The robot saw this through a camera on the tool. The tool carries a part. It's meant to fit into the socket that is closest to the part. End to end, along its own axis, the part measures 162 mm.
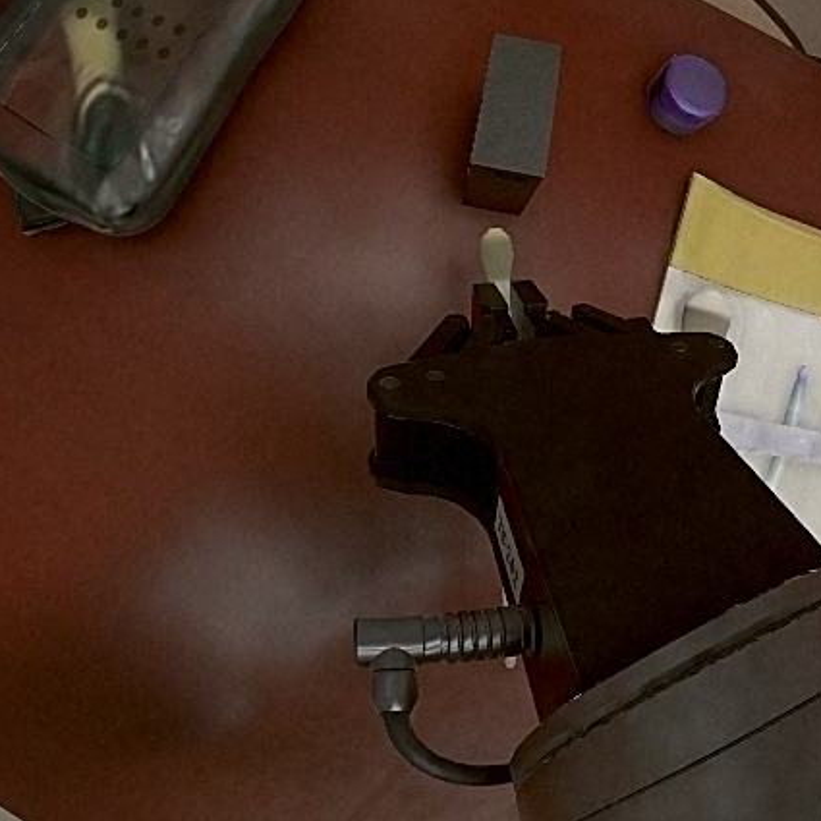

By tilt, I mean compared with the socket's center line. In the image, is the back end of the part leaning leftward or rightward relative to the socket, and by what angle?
Rightward, 16°

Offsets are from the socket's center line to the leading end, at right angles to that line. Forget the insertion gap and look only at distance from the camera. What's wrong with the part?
Too close to the camera.

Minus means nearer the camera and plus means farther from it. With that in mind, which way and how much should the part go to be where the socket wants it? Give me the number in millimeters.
+4 mm

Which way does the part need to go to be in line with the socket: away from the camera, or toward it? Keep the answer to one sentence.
It needs to go away from the camera.

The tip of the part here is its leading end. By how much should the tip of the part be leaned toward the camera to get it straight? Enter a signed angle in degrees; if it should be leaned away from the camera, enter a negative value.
-4°

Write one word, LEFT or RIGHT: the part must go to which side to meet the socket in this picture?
RIGHT

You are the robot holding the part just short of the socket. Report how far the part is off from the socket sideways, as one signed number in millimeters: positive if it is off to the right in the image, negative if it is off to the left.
-2 mm

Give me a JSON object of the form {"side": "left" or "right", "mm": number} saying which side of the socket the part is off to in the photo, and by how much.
{"side": "left", "mm": 2}
